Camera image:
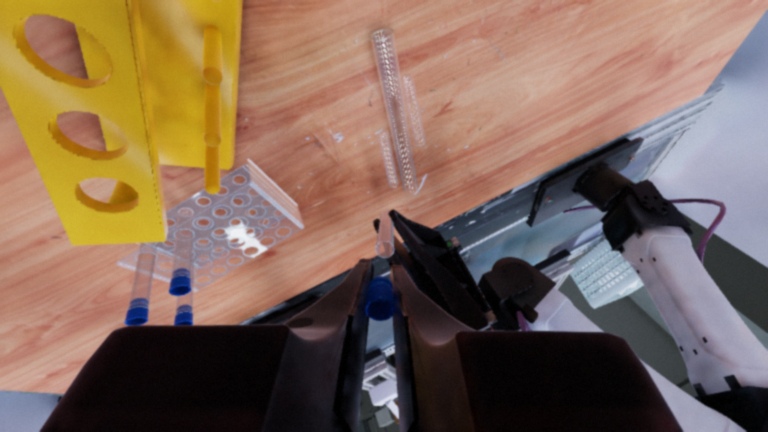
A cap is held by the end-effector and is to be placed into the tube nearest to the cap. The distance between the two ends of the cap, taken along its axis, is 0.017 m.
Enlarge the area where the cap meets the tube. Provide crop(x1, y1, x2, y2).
crop(310, 210, 450, 350)
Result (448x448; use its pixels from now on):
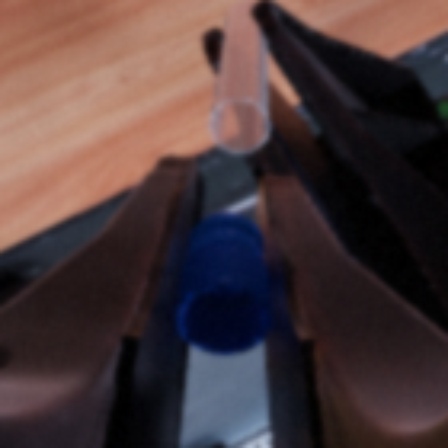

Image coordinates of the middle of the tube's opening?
(239, 125)

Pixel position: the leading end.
(226, 235)

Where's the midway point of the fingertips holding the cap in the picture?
(227, 160)

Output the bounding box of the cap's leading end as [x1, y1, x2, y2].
[190, 206, 263, 263]

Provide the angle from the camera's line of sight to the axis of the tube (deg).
24

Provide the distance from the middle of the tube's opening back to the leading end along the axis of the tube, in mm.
47

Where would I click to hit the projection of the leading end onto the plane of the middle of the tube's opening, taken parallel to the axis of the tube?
(236, 110)

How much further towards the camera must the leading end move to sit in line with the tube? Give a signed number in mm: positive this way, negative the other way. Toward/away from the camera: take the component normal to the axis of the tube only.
-3

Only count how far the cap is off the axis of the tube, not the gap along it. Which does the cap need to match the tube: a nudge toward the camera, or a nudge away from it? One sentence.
It needs a nudge away from the camera.

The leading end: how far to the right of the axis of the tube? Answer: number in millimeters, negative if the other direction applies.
-1

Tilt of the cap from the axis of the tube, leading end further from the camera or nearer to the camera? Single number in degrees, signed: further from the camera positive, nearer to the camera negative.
-10

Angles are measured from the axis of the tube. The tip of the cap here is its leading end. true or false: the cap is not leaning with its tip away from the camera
true
